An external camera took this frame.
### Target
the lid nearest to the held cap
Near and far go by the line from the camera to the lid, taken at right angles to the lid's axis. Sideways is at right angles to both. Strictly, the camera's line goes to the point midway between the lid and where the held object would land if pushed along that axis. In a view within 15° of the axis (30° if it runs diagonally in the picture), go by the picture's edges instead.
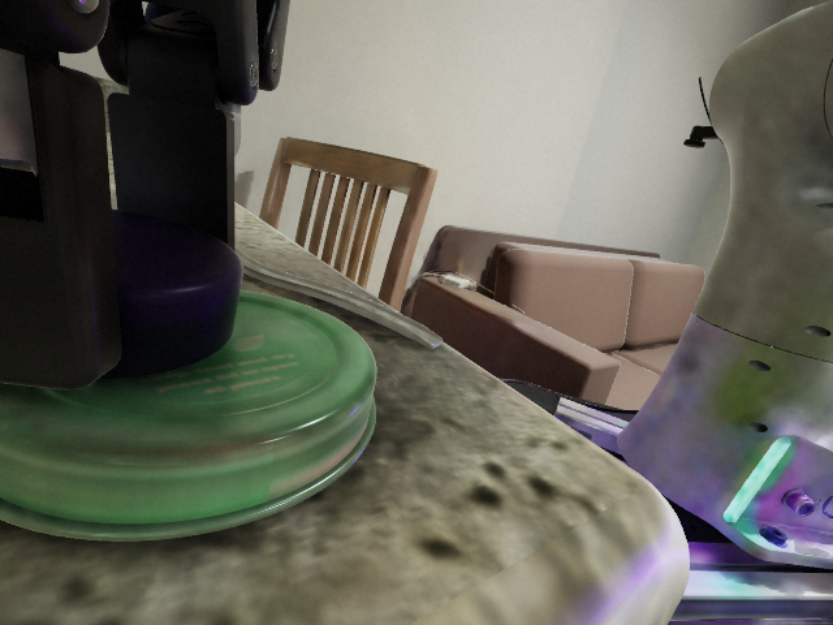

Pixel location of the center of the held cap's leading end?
[115, 317]

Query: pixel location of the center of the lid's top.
[204, 339]

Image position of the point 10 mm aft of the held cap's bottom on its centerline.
[118, 267]

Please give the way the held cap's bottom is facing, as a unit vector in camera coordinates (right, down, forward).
[-0.30, 0.89, 0.36]

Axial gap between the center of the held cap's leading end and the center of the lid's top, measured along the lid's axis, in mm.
3.3 mm

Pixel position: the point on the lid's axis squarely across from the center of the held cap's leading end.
[205, 324]

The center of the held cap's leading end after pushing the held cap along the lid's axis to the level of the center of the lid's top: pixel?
[116, 334]

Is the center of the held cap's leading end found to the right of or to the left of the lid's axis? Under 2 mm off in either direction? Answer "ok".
left

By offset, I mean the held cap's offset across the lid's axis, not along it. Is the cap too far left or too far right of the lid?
left

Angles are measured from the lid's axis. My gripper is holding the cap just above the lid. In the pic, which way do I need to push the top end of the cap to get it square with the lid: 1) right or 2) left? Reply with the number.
2

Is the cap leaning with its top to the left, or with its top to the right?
Top to the right

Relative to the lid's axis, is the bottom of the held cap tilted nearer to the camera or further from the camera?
further

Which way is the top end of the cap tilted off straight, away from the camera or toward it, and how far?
Toward the camera, 6 degrees

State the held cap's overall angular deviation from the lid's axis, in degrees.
7
